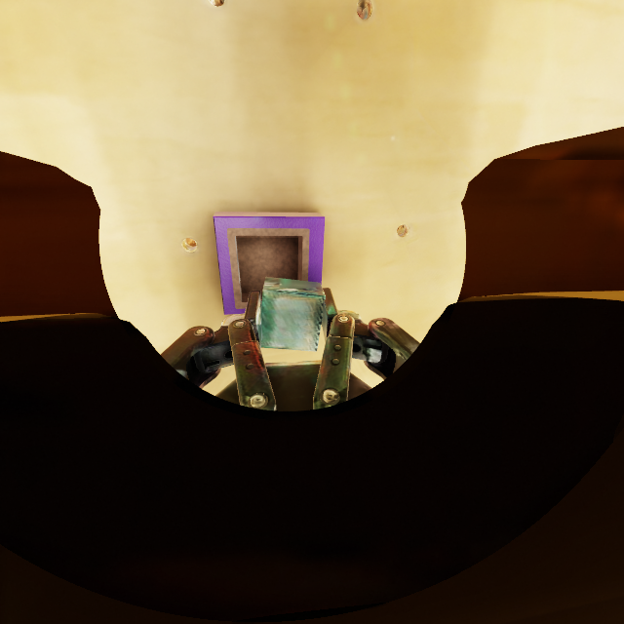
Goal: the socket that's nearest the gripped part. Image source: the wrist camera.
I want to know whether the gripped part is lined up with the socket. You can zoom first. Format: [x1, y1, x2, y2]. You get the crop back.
[190, 220, 370, 400]
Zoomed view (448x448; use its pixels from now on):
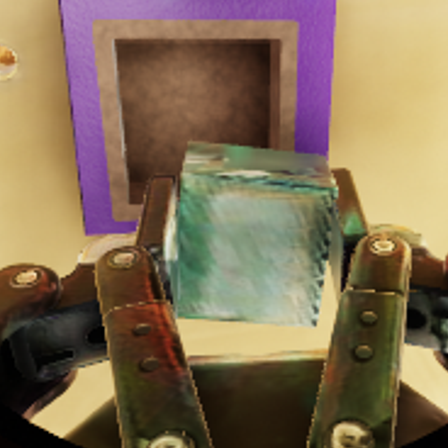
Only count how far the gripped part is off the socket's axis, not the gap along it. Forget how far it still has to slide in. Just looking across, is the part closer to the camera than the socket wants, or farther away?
farther away
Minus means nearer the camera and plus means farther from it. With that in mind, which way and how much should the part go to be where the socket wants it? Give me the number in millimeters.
-27 mm
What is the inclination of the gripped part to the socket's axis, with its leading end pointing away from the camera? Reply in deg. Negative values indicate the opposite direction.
4
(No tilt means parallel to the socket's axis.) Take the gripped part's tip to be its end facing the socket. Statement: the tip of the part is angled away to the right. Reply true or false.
true
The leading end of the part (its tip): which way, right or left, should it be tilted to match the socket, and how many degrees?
Left, 7°
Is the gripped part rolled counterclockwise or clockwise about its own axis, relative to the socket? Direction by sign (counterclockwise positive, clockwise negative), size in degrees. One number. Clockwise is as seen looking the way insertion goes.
-6
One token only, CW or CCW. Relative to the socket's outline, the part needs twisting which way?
CCW
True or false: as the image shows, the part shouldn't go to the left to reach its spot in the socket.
False
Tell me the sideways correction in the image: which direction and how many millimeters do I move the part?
Left, 6 mm
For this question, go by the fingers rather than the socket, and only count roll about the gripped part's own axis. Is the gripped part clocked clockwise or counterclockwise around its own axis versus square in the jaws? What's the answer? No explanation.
clockwise
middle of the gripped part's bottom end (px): [250, 213]
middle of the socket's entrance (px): [200, 124]
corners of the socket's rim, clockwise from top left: [111, 38], [281, 37], [278, 197], [125, 205]
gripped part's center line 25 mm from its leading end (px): [251, 252]
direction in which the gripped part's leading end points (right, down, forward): [-0.08, -0.42, 0.90]
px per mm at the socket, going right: 3.7
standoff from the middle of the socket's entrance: 7 mm
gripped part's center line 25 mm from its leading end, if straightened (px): [264, 254]
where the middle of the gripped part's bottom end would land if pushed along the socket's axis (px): [247, 203]
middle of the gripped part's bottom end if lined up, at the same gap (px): [203, 132]
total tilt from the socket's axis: 8°
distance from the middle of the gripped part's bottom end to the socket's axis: 28 mm
